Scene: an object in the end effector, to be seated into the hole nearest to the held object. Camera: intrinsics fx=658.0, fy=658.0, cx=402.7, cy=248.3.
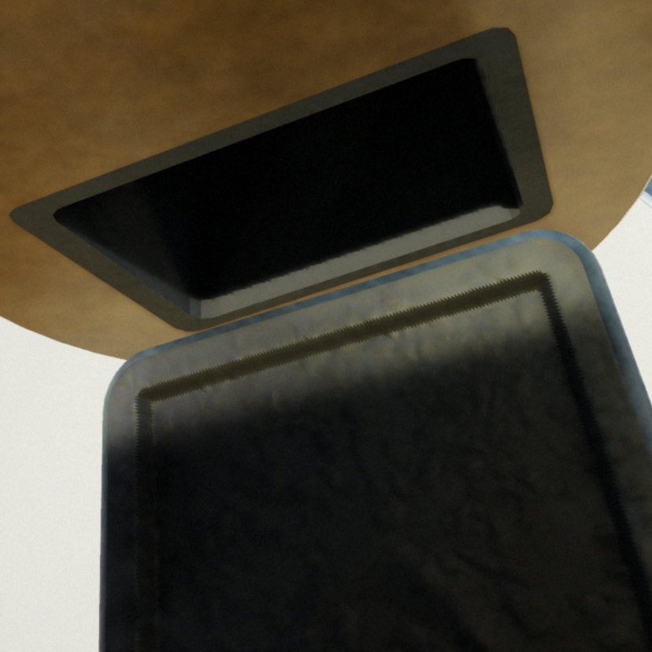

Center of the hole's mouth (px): (310, 214)
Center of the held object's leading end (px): (373, 327)
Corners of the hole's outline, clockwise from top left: (45, 213), (478, 50), (526, 214), (199, 322)
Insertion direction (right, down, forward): [-0.17, -0.82, 0.55]
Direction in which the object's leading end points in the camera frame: [-0.19, -0.87, 0.45]
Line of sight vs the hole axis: 52°
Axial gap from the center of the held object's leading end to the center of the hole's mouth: 17.6 mm
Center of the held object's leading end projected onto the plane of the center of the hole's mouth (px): (353, 207)
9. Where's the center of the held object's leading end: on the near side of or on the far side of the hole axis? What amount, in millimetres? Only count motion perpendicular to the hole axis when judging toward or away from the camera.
Near side, 0.2 mm
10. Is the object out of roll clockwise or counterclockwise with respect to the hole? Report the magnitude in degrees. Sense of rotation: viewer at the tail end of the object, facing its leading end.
Counterclockwise, 1°
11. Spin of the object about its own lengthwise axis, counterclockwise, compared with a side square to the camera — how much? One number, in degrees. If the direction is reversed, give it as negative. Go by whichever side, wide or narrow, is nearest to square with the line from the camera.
+16
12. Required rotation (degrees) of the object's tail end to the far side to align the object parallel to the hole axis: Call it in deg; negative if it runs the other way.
-7
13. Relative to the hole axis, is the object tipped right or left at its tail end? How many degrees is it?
Right, 1°
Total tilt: 7°
